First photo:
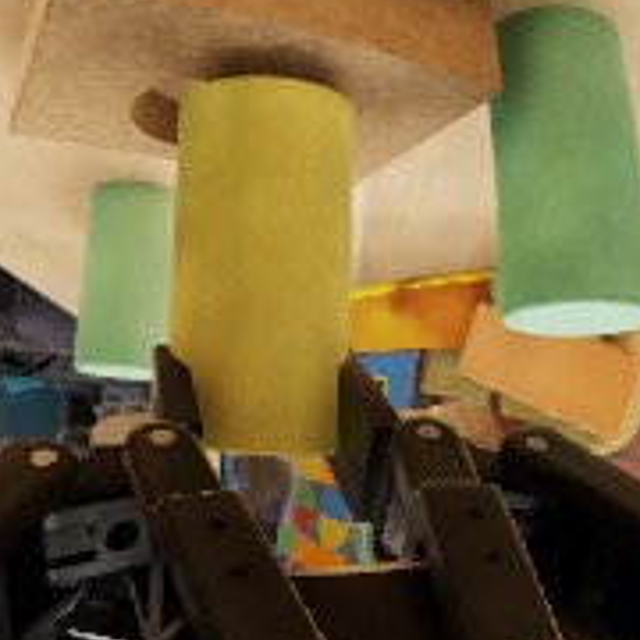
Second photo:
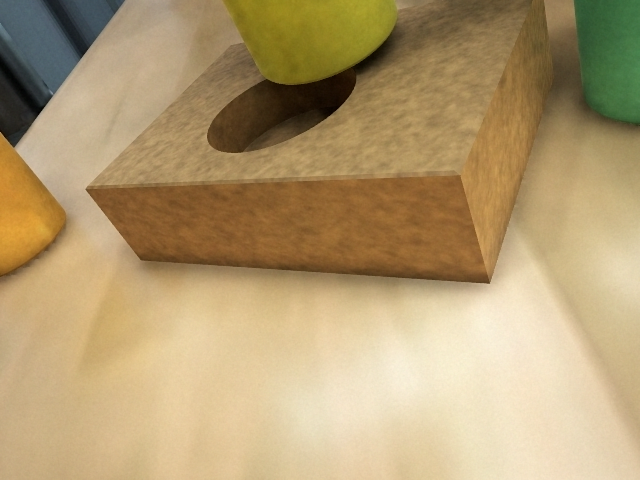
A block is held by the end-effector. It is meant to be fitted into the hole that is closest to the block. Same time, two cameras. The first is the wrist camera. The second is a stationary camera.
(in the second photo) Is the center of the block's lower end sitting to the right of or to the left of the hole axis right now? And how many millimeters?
Right, 17.1 mm
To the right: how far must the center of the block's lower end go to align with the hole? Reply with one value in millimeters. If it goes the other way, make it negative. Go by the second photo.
-17.1
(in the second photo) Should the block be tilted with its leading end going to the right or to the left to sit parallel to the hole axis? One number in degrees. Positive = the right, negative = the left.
-2
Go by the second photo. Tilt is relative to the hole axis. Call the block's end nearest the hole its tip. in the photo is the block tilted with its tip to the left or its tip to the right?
right
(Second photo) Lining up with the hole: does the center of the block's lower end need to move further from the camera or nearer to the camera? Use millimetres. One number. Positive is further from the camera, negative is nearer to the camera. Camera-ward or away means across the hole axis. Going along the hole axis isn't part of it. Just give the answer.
-14.2
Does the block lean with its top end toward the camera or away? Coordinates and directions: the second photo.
toward
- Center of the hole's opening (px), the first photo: [211, 118]
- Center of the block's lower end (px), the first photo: [266, 105]
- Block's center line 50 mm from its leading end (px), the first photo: [257, 333]
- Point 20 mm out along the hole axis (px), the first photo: [207, 195]
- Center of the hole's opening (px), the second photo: [279, 104]
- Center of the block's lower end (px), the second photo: [326, 39]
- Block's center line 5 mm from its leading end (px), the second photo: [319, 22]
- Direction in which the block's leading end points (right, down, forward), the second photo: [0.37, 0.62, 0.69]
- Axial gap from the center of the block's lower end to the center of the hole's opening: 4.9 mm
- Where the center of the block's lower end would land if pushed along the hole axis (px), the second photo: [333, 56]
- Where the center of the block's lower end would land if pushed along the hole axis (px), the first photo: [267, 86]
